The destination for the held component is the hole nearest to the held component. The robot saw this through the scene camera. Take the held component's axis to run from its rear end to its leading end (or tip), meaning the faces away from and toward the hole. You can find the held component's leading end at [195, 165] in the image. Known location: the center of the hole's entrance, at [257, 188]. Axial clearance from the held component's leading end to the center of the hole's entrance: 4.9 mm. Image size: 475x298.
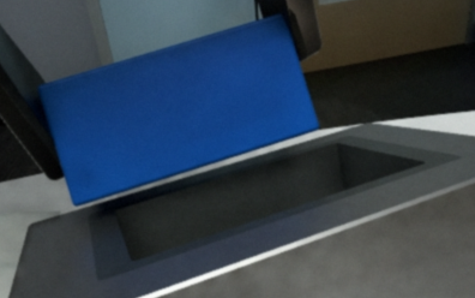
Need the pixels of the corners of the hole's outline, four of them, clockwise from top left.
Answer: [113, 210], [336, 142], [427, 162], [131, 262]
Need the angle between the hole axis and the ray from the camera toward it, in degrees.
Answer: 72°
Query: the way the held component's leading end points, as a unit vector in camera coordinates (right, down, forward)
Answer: [0.30, 0.95, 0.00]
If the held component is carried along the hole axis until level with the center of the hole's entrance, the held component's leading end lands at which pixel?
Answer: [200, 183]
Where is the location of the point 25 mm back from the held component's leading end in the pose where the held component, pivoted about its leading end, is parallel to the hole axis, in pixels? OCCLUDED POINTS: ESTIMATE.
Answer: [173, 69]
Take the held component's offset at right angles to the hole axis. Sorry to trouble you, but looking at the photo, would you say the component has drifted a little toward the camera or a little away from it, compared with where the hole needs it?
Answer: away
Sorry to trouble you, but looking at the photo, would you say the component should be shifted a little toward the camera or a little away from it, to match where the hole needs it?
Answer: toward
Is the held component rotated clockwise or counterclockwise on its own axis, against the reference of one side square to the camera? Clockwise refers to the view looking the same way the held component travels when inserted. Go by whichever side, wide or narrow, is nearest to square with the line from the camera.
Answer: Counterclockwise
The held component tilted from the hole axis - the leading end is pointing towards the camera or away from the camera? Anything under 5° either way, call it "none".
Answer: Towards
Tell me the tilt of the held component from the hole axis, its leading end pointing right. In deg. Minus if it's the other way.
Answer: 5
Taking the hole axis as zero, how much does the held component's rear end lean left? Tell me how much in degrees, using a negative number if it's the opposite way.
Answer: 5
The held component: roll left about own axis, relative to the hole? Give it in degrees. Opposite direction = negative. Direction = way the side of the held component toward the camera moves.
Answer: 10
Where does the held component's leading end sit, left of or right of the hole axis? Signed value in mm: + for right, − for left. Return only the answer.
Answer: -13.3
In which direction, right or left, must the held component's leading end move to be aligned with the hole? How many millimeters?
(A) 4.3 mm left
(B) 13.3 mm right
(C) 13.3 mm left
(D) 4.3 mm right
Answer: B
